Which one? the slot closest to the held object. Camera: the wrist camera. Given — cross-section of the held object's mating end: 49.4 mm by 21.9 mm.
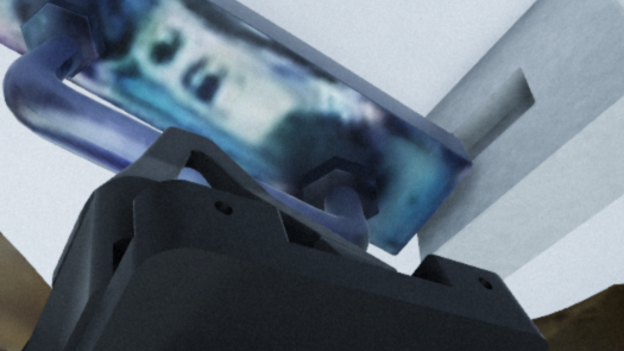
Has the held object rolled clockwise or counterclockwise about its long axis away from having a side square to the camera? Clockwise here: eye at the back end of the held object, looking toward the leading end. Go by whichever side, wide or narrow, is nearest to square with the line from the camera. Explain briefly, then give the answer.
Across its leading end, its midline runs from [394, 242] to [468, 152]
Square to the camera, that would run from [399, 252] to [461, 145]
So it's rolled about 21° clockwise
So: clockwise
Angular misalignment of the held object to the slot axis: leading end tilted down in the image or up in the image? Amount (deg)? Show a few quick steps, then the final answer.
Leading end at [430, 199]
50 mm back along its center line: [322, 139]
If it were straight, that would be at [323, 144]
The difference has a component of 3.3 px up in the image
At about 2.63 px/mm, that's 3.3 / 2.63 = 1.3 mm
Its back end leans asin(1.3 / 50) = 1° that way, so its leading end points down in the image
So: 1° down
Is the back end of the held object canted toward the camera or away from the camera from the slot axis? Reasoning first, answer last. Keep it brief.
If it were straight, the held object would be seen about 60° from end-on
It's seen about 66° from end-on
Its back end leans 66 - 60 = 6° away from the camera, so its leading end points toward the camera
So: away
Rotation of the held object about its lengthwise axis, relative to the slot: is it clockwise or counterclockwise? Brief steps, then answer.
Across its leading end, its midline runs from [394, 242] to [468, 152]
Matched to the slot, that would run from [394, 234] to [471, 160]
So it's rolled about 13° counterclockwise
So: counterclockwise
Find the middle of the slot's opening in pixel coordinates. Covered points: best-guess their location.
[478, 130]
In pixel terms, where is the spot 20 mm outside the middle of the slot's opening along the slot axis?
[437, 107]
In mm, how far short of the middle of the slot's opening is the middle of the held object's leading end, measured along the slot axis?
2.8 mm
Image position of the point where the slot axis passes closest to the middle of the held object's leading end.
[473, 127]
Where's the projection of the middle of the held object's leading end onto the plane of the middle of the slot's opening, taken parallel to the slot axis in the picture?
[435, 202]
